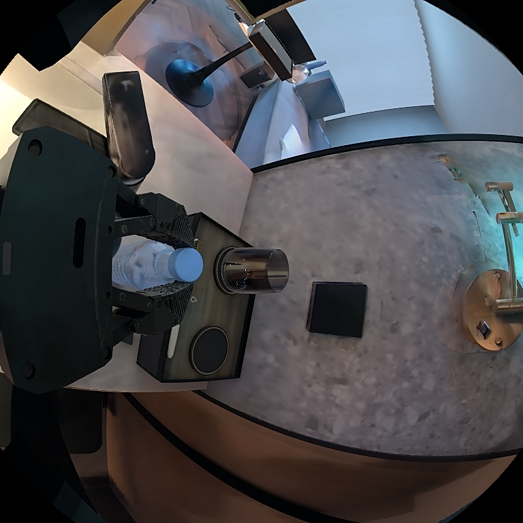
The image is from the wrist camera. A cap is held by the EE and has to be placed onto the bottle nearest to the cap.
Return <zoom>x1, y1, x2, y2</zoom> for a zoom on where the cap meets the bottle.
<zoom>120, 210, 220, 310</zoom>
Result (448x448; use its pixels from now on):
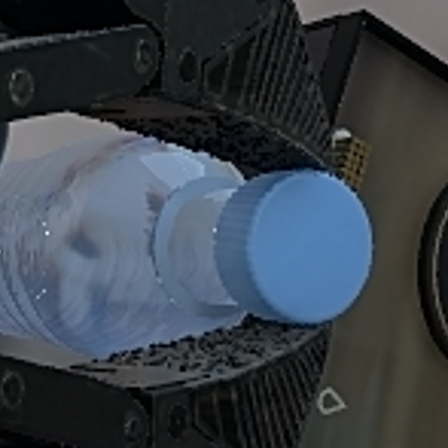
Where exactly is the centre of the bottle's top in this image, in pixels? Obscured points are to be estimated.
[239, 246]
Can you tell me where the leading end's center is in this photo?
[277, 246]
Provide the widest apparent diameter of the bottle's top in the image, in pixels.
117
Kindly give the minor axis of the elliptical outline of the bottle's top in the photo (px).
96
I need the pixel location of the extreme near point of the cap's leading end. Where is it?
[212, 247]
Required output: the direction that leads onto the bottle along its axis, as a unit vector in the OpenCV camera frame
[-0.82, 0.02, 0.57]
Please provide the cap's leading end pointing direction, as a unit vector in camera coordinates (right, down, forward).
[-0.79, 0.00, 0.62]
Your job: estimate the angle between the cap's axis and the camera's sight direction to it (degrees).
31
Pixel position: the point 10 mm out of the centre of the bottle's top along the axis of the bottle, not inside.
[264, 246]
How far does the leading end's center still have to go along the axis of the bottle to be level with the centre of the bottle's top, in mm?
15.2 mm
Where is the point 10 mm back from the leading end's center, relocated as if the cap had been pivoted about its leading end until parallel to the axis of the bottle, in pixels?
[305, 246]
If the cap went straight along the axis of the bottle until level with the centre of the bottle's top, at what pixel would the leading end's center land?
[238, 247]
